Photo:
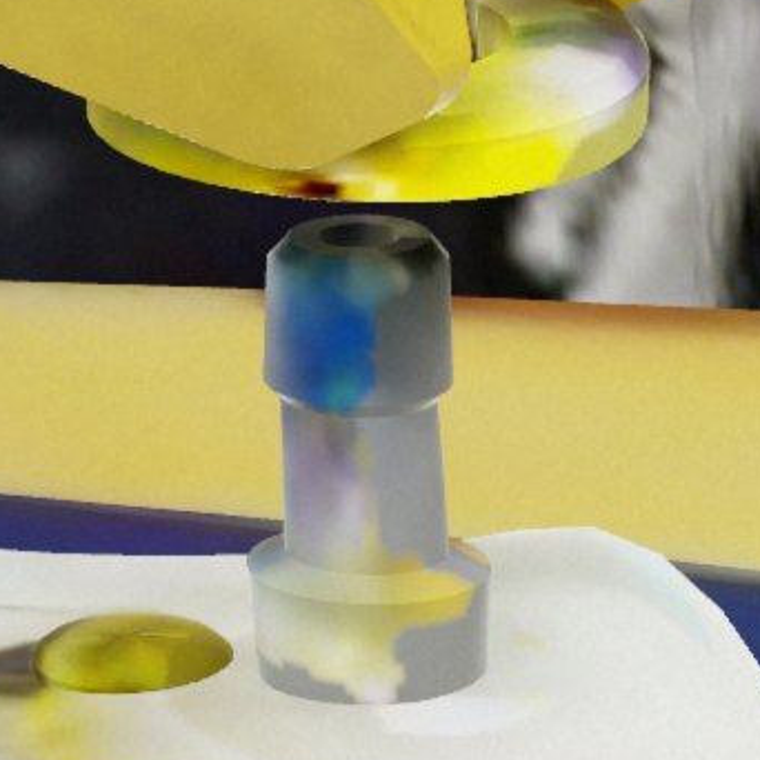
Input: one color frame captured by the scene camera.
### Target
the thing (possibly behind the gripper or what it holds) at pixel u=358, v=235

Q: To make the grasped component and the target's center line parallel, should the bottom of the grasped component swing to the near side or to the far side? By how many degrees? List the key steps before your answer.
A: If it were straight, the grasped component would be seen about 73° from end-on
It's seen about 72° from end-on
Its top leans 73 - 72 = 1° to the near side, so its bottom points to the far side
Answer: 1° to the near side

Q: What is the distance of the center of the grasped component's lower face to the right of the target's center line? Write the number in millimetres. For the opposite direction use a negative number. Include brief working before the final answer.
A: Bottom at (372, 114), target at (358, 235)
Gap along the axis ≈ 9.3 mm
Pushed straight on, it lands at (373, 251)
Its miss has a component of 14.6 px right
Scale that way ≈ 15.41 px/mm
Offset = 14.6 / 15.41 = 0.9 mm
Answer: 0.9

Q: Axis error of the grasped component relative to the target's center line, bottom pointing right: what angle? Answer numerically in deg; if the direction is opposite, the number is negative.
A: -1

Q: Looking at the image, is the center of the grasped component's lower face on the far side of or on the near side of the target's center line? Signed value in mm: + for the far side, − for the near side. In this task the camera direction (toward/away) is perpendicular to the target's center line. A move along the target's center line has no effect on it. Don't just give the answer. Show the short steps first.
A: Bottom at (372, 114), target at (358, 235)
Gap along the axis ≈ 9.3 mm
Pushed straight on, it lands at (373, 251)
Its miss has a component of 15.9 px to the near side
Scale that way ≈ 4.8 px/mm
Offset = 15.9 / 4.8 = 3.3 mm
Answer: -3.3
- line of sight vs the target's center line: 72°
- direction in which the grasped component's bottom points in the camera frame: [-0.02, 0.96, 0.29]
